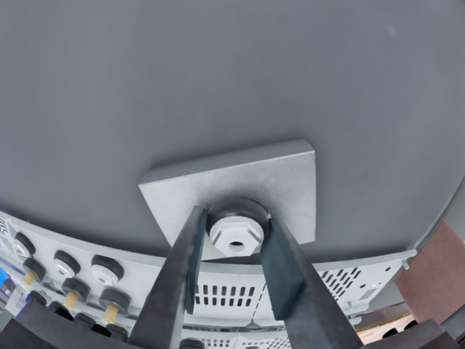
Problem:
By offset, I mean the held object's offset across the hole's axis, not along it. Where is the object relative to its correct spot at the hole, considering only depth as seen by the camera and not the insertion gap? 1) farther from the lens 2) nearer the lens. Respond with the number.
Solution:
2

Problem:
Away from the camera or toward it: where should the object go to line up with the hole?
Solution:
Away from it

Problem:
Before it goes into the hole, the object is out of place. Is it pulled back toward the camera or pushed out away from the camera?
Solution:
Pulled back
